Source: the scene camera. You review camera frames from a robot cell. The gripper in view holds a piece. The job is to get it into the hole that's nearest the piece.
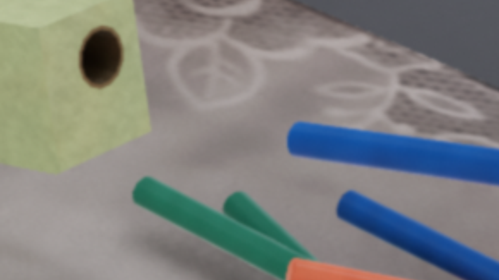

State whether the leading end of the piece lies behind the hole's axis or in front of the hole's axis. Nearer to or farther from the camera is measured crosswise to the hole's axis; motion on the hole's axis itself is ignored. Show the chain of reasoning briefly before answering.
Leading end at (295, 139), hole at (101, 57)
Gap along the axis ≈ 31.5 mm
Pushed straight in, it lands at (128, 109)
Its miss has a component of 35.5 px away from the viewer
Scale that way ≈ 5.08 px/mm
Offset = 35.5 / 5.08 = 7.0 mm
Answer: Behind

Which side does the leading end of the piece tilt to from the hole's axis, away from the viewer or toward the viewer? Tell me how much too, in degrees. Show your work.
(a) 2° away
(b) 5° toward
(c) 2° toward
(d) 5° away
Leading end at (295, 139)
30 mm back along its center line: (481, 165)
If it were straight, that would be at (469, 170)
The difference has a component of 12.4 px away from the viewer
At about 4.93 px/mm, that's 12.4 / 4.93 = 2.5 mm
Its back end leans asin(2.5 / 30) = 5° that way, so its leading end points toward the viewer
Answer: b

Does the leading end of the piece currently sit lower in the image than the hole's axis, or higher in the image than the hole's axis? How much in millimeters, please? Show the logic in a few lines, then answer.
Leading end at (295, 139), hole at (101, 57)
Gap along the axis ≈ 31.5 mm
Pushed straight in, it lands at (128, 109)
Its miss has a component of 46.7 px toward the bottom of the picture
Scale that way ≈ 7.25 px/mm
Offset = 46.7 / 7.25 = 6.4 mm
Answer: Lower, 6.4 mm

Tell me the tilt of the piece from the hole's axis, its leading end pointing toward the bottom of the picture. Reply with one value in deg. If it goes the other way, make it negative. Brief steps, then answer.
Leading end at (295, 139)
30 mm back along its center line: (481, 165)
If it were straight, that would be at (469, 170)
The difference has a component of 6.9 px toward the top of the picture
At about 7.82 px/mm, that's 6.9 / 7.82 = 0.9 mm
Its back end leans asin(0.9 / 30) = 2° that way, so its leading end points toward the bottom of the picture
Answer: 2
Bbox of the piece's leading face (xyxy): [284, 121, 306, 157]
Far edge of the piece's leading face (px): (306, 140)
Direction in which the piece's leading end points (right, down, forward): [-0.78, -0.10, 0.62]
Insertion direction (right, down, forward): [-0.72, -0.12, 0.68]
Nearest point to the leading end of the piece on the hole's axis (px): (269, 85)
